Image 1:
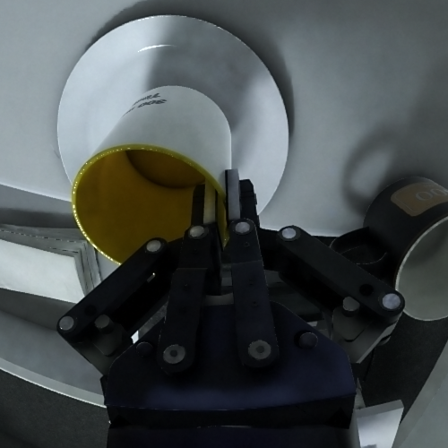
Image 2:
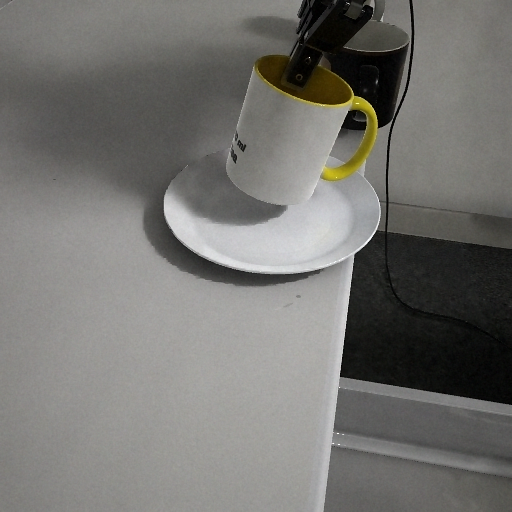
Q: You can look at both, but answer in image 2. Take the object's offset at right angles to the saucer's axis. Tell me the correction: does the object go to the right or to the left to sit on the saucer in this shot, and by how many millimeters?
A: To the right, 3.4 millimeters
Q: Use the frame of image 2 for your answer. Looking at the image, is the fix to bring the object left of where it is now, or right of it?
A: The fix is to bring it right.
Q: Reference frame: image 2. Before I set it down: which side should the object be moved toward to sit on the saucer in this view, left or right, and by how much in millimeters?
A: Right, 3.4 millimeters
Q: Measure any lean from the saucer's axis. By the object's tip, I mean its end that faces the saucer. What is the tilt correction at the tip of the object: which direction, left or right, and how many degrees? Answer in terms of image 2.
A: Right, 15°
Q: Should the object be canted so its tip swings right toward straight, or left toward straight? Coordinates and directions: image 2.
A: Right
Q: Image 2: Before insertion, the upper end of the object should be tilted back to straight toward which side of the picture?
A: Left
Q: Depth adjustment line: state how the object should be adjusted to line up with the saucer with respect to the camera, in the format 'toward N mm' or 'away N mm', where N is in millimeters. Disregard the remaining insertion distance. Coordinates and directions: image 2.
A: toward 11.7 mm
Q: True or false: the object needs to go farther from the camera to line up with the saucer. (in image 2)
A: False
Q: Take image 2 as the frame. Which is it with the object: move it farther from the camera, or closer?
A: Move it closer to the camera, 11.7 mm.
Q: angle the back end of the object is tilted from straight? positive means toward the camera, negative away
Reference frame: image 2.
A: -2°
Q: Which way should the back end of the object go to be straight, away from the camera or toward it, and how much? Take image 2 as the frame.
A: Toward the camera, 2 degrees.
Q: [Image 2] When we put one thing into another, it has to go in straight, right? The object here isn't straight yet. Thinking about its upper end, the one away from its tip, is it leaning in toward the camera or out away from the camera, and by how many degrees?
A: Out away from the camera, 2 degrees.
